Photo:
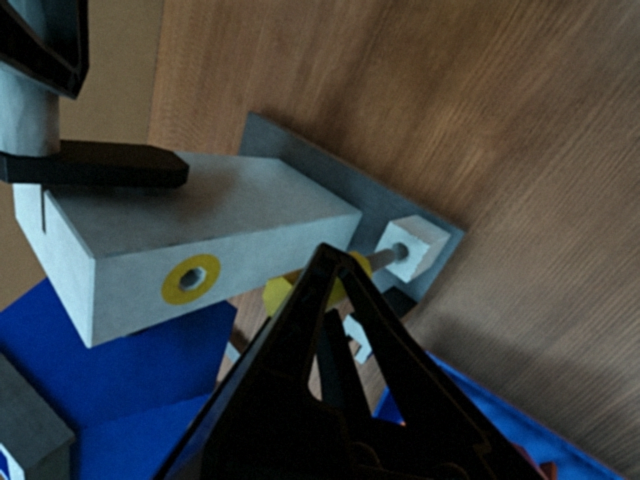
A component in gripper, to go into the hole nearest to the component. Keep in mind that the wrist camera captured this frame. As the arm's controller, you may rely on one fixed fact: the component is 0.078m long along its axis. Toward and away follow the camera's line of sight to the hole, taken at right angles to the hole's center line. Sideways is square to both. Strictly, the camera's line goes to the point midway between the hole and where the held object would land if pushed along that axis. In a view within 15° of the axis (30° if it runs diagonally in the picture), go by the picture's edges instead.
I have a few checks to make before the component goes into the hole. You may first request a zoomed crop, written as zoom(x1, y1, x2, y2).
zoom(330, 200, 430, 300)
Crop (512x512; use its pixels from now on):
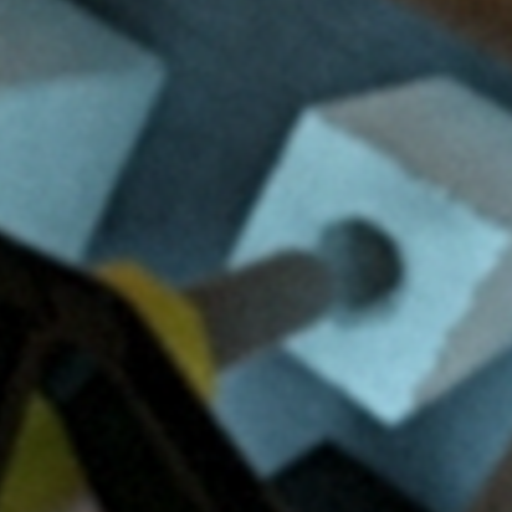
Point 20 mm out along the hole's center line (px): (264, 305)
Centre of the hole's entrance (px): (350, 266)
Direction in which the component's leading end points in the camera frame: [0.61, -0.15, 0.78]
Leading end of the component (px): (317, 278)
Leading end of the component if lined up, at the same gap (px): (304, 287)
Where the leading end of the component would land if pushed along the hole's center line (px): (363, 258)

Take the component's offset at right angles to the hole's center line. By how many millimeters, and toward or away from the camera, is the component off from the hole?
1.7 mm toward the camera.
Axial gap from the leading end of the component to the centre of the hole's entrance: 11.1 mm
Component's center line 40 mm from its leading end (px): (97, 376)

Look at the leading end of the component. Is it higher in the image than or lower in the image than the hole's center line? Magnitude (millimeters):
Higher, 0.3 mm

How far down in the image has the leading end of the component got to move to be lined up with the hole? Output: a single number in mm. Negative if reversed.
0.3
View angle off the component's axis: 27°
